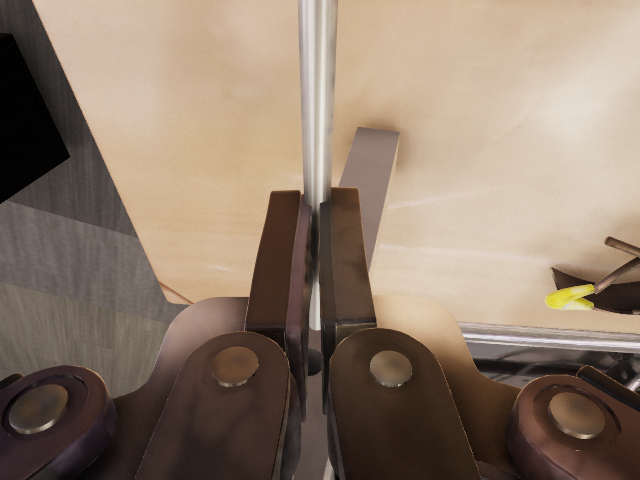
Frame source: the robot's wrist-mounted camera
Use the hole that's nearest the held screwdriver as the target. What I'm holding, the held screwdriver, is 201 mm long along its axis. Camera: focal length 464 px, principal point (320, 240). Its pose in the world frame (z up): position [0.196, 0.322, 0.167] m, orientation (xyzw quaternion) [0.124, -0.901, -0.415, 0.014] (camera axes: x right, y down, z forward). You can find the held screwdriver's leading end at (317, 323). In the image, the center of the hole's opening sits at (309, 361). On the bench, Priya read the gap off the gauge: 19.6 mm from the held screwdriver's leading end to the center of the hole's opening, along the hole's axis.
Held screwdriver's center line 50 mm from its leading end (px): (310, 149)
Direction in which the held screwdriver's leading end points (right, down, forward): [0.02, 0.70, 0.71]
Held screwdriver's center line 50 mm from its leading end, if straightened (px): (308, 160)
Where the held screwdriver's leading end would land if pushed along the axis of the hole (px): (319, 361)
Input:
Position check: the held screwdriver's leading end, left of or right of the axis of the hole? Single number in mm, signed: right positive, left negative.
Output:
3
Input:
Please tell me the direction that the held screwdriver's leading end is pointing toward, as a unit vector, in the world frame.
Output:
[-0.26, 0.96, 0.06]
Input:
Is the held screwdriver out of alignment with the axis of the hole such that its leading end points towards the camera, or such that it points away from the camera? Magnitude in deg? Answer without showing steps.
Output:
Towards, 3°
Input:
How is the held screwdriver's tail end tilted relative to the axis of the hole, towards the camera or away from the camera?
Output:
Away
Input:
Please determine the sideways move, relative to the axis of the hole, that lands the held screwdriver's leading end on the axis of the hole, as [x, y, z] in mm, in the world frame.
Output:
[2.7, 0.7, 0.3]
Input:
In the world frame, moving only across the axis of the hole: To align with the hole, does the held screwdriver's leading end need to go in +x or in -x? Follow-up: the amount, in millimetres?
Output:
+x, 3 mm
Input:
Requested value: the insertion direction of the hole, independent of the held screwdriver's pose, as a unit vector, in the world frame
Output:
[-0.26, 0.97, 0.00]
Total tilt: 4°
